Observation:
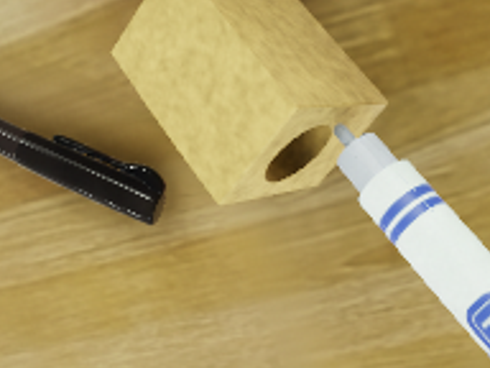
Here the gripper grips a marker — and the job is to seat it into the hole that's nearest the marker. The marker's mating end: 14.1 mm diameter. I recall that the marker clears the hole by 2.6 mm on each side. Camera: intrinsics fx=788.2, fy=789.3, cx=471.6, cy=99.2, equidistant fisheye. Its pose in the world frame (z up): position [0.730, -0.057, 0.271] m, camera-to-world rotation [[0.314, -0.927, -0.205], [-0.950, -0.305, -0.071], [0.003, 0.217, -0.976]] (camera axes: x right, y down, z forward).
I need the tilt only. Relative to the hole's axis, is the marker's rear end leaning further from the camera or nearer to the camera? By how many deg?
5° nearer

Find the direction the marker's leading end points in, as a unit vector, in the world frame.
[0.36, 0.80, -0.48]

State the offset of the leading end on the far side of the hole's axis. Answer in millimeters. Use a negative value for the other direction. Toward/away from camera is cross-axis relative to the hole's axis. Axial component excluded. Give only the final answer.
-1.0

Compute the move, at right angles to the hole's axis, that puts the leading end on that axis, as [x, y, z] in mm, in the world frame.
[-9.0, 5.5, 2.5]

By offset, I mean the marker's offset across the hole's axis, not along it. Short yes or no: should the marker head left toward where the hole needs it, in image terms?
Yes

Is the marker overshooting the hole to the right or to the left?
right

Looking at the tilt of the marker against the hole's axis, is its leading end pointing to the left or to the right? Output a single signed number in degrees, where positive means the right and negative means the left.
1

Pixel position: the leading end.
(336, 125)

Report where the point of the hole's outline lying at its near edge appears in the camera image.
(288, 143)

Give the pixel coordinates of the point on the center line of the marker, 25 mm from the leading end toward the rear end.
(404, 206)

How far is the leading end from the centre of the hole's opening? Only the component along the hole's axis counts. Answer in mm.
0.9 mm

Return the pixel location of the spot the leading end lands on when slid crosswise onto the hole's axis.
(301, 157)

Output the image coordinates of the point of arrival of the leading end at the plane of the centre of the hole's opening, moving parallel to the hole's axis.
(333, 122)
